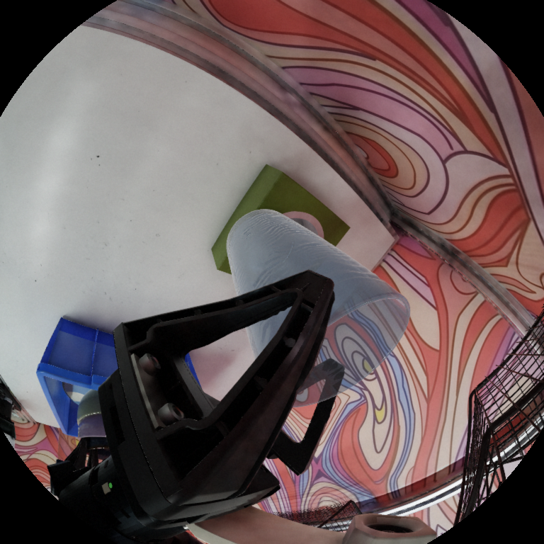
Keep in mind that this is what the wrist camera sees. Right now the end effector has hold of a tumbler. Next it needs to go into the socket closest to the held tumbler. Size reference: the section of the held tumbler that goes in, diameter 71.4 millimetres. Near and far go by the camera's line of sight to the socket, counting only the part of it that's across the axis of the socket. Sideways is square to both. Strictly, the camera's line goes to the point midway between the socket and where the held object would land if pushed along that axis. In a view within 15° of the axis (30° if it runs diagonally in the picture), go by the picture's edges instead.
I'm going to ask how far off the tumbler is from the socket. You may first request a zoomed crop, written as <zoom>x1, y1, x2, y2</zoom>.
<zoom>130, 120, 400, 390</zoom>
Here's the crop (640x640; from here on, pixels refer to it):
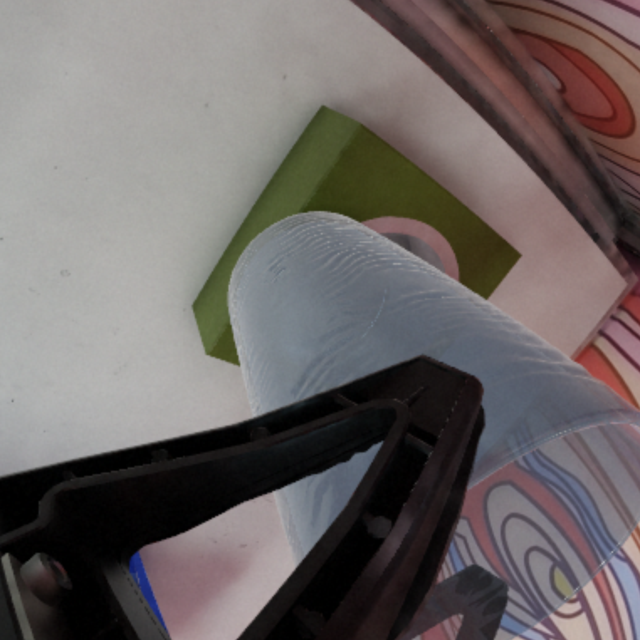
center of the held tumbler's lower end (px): x=311, y=291
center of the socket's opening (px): x=375, y=308
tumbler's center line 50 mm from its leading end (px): x=355, y=353
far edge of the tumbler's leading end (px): x=353, y=343
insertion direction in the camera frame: [-0.37, -0.59, 0.72]
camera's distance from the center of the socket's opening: 22.9 cm
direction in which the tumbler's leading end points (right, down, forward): [-0.33, -0.51, 0.80]
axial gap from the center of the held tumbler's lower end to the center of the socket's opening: 5 mm
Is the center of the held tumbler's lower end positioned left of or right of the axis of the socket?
left
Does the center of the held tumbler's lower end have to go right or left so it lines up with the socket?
right
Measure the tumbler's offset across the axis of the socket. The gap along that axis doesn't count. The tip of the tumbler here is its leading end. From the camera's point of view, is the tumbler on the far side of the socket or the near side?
The near side
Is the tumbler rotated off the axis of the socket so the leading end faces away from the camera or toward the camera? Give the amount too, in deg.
away, 7 degrees
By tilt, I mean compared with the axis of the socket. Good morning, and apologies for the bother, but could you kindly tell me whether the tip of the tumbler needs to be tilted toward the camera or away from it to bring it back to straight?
Toward
